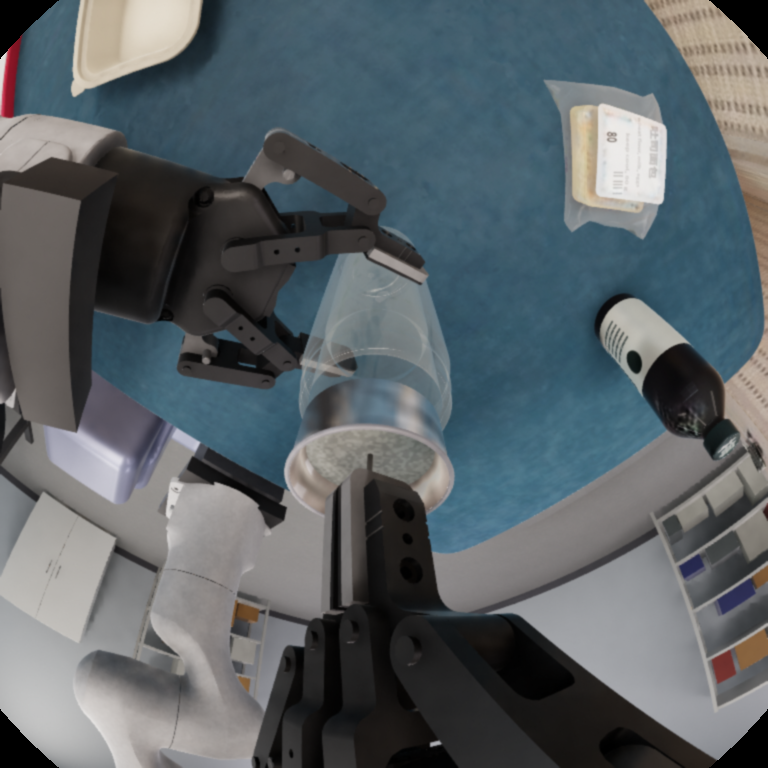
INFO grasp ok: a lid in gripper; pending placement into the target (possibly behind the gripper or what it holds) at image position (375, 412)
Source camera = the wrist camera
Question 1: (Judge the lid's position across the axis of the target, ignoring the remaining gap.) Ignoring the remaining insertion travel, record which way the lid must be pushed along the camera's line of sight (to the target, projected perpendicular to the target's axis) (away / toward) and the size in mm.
Away, 7.9 mm
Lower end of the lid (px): (371, 434)
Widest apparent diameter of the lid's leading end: 139 px
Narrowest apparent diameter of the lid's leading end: 98 px
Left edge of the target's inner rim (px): (308, 409)
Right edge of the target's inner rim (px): (442, 414)
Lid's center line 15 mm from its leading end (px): (369, 468)
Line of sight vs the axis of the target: 43°
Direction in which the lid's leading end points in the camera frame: [0.01, -0.61, 0.79]
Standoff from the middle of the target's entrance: 19.7 mm
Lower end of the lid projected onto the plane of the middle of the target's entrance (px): (372, 396)
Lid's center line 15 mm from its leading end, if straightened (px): (369, 468)
